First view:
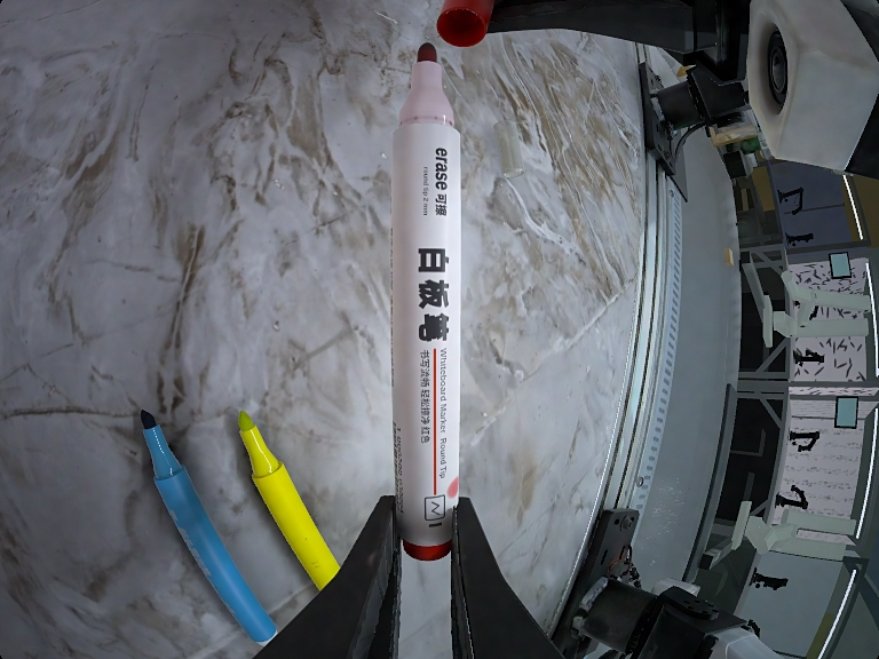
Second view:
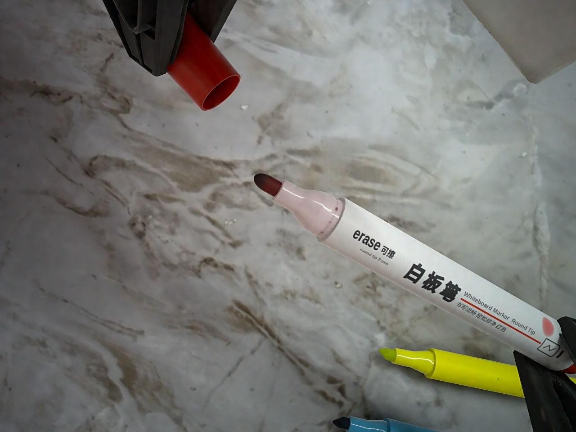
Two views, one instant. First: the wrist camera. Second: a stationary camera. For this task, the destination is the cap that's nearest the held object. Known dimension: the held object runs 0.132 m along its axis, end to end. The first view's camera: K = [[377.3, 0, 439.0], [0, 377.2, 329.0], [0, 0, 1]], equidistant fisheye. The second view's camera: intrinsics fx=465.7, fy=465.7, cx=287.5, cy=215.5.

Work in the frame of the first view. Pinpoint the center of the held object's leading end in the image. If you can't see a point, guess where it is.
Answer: (427, 43)
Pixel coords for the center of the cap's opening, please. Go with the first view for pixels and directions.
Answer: (461, 27)
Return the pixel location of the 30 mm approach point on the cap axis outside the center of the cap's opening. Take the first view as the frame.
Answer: (446, 78)
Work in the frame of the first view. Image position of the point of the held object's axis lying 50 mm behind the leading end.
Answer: (425, 234)
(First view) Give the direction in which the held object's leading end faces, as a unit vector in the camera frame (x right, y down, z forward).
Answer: [0.00, -0.99, -0.14]
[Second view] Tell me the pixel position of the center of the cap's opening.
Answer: (221, 92)
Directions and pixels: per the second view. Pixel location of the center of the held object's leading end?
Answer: (254, 176)
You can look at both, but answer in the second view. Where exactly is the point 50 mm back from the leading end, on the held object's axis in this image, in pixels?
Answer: (392, 254)
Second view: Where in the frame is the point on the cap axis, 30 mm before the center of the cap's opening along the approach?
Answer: (286, 168)
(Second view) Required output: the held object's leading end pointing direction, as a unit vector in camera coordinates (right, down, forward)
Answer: [-0.85, -0.47, -0.25]
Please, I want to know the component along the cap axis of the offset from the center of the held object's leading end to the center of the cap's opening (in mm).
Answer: 26 mm
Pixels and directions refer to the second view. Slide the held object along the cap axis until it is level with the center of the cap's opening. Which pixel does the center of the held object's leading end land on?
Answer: (195, 108)
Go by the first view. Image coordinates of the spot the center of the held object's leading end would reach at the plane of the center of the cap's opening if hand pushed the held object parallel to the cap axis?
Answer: (443, 4)
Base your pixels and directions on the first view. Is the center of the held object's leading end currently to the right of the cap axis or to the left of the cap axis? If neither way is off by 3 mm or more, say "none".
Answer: Left
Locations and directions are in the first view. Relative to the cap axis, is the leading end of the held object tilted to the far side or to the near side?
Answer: Near side
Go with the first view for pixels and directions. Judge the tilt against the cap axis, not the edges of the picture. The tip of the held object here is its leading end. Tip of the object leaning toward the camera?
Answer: Yes
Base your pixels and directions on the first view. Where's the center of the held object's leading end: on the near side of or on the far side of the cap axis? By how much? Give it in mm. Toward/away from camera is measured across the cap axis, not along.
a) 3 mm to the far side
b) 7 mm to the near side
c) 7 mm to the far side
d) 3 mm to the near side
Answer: b
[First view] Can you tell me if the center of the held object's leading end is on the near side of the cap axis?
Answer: Yes
